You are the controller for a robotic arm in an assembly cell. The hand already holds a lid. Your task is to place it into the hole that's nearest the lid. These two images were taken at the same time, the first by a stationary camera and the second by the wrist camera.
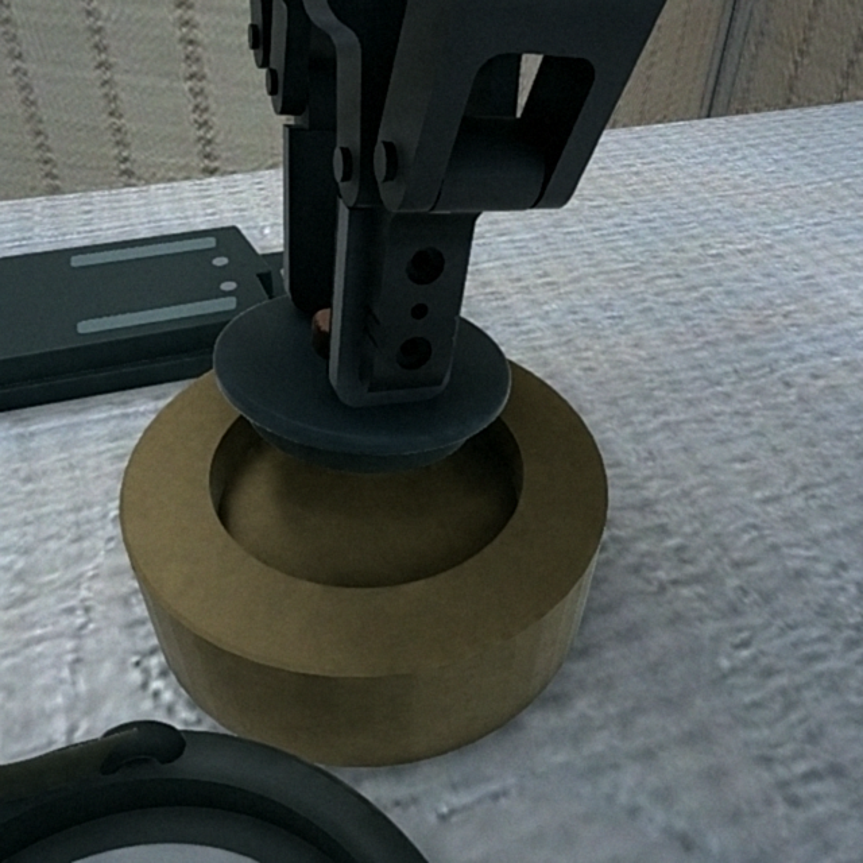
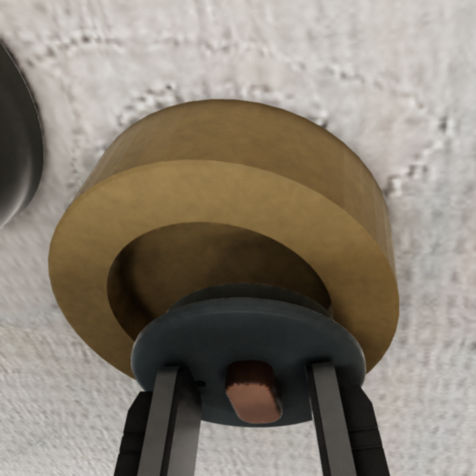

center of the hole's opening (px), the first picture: (368, 461)
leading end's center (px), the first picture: (361, 403)
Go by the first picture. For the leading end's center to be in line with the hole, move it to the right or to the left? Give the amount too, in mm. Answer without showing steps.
right, 1.0 mm
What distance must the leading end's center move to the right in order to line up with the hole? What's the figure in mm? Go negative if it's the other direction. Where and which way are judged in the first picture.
1.0
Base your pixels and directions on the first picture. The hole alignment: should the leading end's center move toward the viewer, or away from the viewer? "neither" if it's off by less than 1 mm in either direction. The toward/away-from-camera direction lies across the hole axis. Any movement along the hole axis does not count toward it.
toward
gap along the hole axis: 7.7 mm
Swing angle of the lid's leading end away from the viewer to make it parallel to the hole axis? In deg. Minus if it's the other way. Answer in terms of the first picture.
6
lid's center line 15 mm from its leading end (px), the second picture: (246, 387)
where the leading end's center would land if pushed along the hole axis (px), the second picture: (252, 316)
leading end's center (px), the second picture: (248, 337)
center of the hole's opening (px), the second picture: (217, 311)
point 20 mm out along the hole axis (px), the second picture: (203, 368)
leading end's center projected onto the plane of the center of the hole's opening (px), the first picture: (362, 430)
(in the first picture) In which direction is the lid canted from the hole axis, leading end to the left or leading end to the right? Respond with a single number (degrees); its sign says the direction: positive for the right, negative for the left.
-6
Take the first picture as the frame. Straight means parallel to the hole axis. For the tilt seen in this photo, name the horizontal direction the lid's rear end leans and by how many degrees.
Right, 6°
